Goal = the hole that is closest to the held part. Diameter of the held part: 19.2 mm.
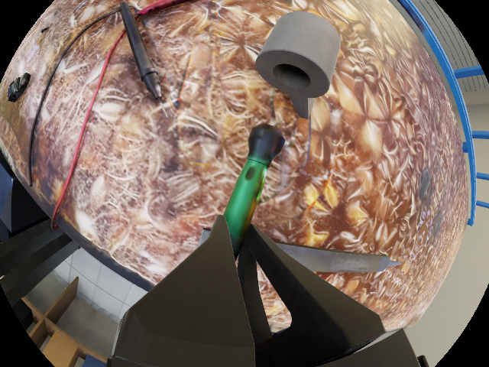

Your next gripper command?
Move the held part 5 mm toward the viewer. Then guide it straight in.
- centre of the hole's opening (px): (291, 76)
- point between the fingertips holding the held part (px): (232, 228)
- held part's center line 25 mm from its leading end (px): (254, 172)
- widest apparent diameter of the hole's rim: 40 px
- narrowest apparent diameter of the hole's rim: 21 px
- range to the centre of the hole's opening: 10.8 cm
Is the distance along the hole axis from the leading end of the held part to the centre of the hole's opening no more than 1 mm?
no
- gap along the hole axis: 33 mm
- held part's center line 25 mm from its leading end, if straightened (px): (252, 172)
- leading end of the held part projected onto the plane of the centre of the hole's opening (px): (290, 81)
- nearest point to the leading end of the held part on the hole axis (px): (271, 126)
